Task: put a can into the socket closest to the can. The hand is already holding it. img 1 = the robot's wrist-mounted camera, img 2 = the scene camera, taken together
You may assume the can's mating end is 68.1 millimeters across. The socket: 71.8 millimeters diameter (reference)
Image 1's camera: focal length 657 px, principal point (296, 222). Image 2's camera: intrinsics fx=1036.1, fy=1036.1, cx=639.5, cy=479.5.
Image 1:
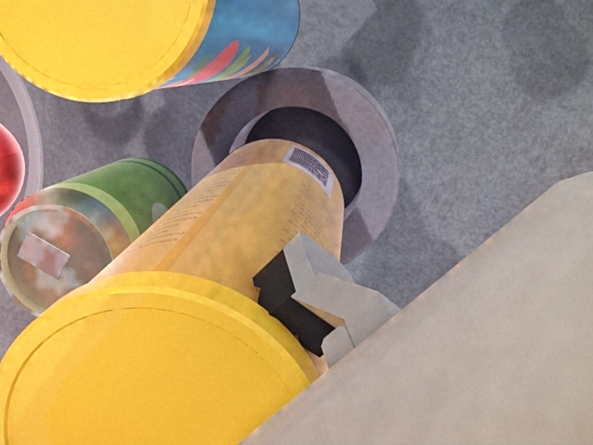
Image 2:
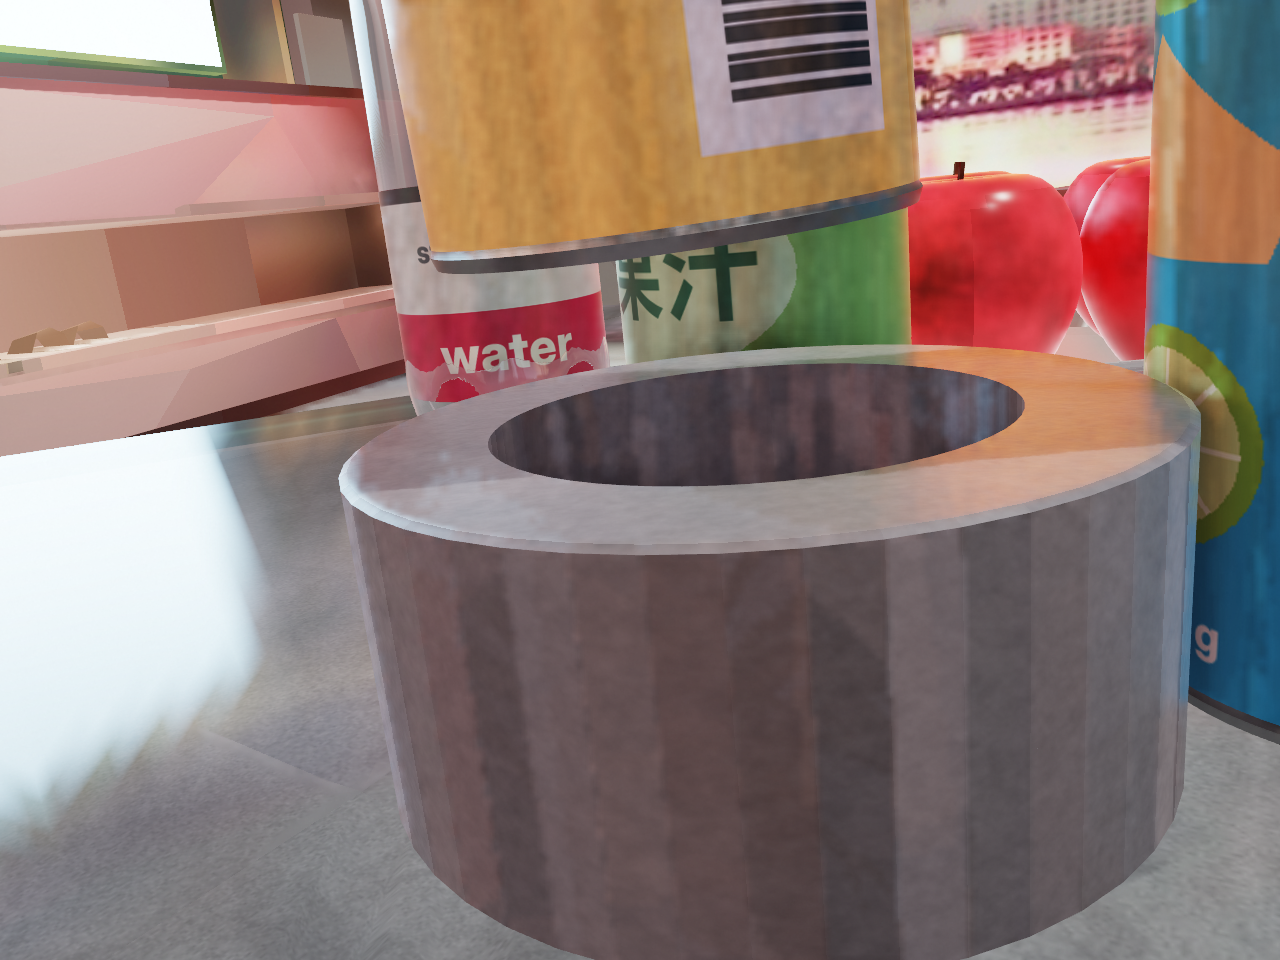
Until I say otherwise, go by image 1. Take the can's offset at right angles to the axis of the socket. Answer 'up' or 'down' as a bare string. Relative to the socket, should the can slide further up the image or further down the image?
up

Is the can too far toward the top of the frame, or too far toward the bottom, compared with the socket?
Too far toward the bottom

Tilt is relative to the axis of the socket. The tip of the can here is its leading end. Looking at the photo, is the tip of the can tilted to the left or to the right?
To the left.

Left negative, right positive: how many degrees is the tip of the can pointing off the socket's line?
-2.5°

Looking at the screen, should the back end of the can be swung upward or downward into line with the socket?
upward

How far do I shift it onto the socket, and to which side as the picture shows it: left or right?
5.4 mm to the right

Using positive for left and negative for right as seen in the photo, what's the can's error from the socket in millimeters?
+5.4 mm
